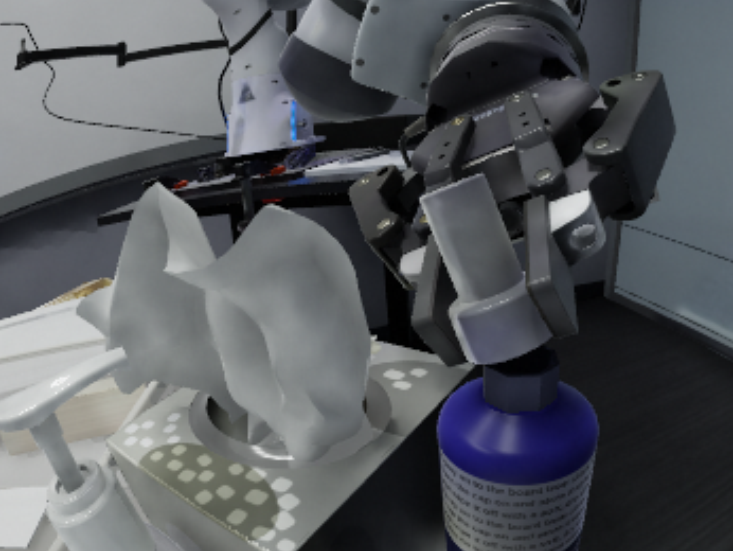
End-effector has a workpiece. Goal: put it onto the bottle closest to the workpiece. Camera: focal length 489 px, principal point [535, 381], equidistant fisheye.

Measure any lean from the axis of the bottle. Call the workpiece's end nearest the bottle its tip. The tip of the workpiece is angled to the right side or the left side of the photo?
It is angled to the right side.

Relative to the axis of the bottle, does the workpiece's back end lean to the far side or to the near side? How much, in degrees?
4° to the far side

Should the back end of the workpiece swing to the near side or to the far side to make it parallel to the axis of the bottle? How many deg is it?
4° to the near side
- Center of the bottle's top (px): [520, 357]
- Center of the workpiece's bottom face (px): [512, 338]
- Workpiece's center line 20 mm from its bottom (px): [486, 274]
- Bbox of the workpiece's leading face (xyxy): [466, 315, 560, 365]
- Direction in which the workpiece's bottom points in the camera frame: [0.33, 0.84, 0.44]
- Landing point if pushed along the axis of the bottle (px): [512, 357]
